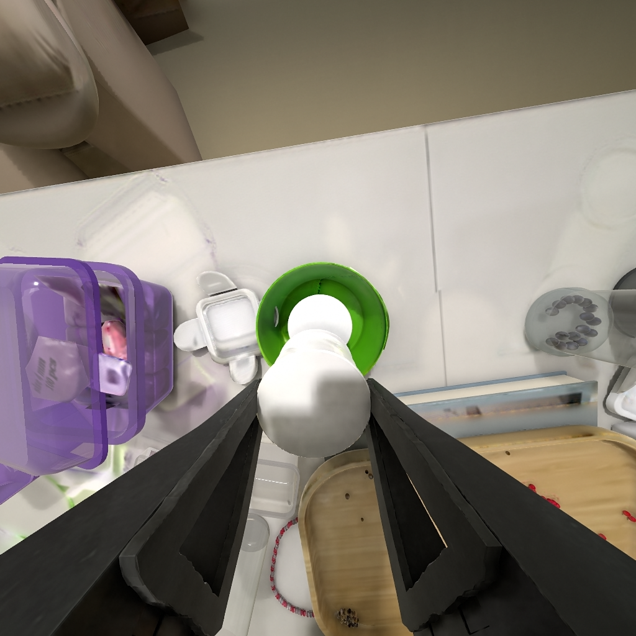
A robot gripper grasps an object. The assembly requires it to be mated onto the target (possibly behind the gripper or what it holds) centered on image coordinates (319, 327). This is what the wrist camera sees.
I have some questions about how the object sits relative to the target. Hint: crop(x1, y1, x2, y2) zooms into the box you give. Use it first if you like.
crop(230, 270, 410, 450)
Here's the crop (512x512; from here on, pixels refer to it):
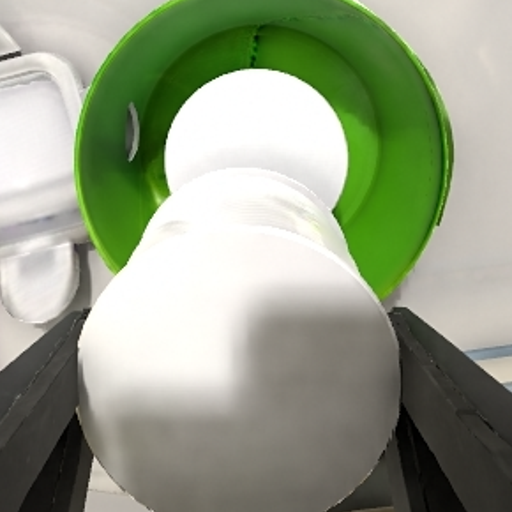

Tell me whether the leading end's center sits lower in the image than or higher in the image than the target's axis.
Lower

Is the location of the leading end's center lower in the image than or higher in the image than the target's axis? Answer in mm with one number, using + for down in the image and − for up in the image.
22.1

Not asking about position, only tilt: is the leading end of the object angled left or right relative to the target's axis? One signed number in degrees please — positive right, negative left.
-1

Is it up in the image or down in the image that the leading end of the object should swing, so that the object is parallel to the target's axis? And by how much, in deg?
Down, 1 degree

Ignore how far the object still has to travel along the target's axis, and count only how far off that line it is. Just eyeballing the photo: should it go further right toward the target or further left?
It should go further right.

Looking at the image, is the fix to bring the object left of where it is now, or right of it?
The fix is to bring it right.

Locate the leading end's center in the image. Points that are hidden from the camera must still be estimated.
(243, 271)

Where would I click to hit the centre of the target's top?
(256, 162)

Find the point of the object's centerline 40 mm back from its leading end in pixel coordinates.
(239, 367)

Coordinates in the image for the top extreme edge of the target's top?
(256, 68)

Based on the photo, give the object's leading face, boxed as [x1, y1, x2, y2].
[137, 167, 349, 370]

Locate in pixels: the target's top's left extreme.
(163, 161)

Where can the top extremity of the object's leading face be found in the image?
(243, 167)

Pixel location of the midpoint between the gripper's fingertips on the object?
(240, 338)

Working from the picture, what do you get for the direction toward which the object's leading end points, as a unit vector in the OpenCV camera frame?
[0.00, -0.13, 0.99]

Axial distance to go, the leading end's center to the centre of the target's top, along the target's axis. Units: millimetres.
Hard to tell from nearly end-on: roughly 16 to 32 mm. A side view would settle it.

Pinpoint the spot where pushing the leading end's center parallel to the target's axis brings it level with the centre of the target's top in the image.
(246, 243)

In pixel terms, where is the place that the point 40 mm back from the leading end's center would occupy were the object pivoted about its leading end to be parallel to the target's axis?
(234, 360)
